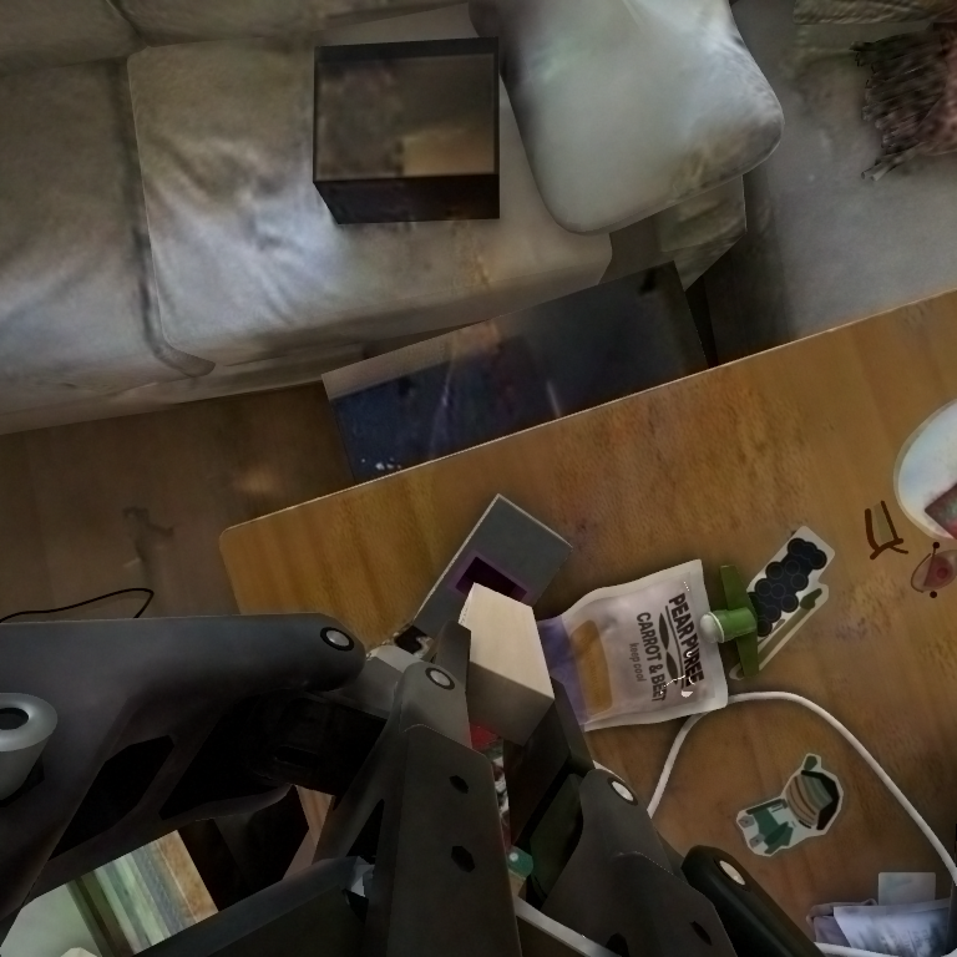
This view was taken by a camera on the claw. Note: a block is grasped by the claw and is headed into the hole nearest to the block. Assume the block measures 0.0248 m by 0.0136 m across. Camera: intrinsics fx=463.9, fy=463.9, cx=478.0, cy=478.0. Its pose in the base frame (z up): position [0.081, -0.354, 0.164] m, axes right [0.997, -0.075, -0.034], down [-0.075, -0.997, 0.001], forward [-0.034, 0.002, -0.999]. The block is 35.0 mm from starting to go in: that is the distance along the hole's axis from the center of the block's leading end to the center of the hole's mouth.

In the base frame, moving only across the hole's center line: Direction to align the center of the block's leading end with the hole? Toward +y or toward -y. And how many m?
0.000 m
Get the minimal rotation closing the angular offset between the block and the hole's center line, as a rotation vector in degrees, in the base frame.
[0, 1, 0]
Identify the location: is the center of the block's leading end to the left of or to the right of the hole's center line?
right
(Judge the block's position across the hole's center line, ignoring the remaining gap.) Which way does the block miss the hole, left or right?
right
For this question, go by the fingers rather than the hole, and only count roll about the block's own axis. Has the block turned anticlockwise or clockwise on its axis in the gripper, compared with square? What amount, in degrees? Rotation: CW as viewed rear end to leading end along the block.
anticlockwise, 7.5 degrees
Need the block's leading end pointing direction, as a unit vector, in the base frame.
[0.01, 0.01, -1.00]
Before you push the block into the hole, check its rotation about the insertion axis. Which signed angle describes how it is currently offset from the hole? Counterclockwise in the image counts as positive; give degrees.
+11.2°
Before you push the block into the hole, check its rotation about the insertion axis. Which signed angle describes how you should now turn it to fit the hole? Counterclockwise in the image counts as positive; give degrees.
-11.2°
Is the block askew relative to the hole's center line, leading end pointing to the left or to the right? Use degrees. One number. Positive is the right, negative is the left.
0.5
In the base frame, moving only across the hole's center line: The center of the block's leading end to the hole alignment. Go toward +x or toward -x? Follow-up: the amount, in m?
-x, 0.002 m
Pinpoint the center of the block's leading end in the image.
x=496, y=610
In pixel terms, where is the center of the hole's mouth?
x=490, y=589
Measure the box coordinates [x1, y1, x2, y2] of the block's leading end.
[460, 581, 532, 639]
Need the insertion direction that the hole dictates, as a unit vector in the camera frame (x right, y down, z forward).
[0.03, 0.00, 1.00]
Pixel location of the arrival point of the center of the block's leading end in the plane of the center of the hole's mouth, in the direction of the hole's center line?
x=496, y=589
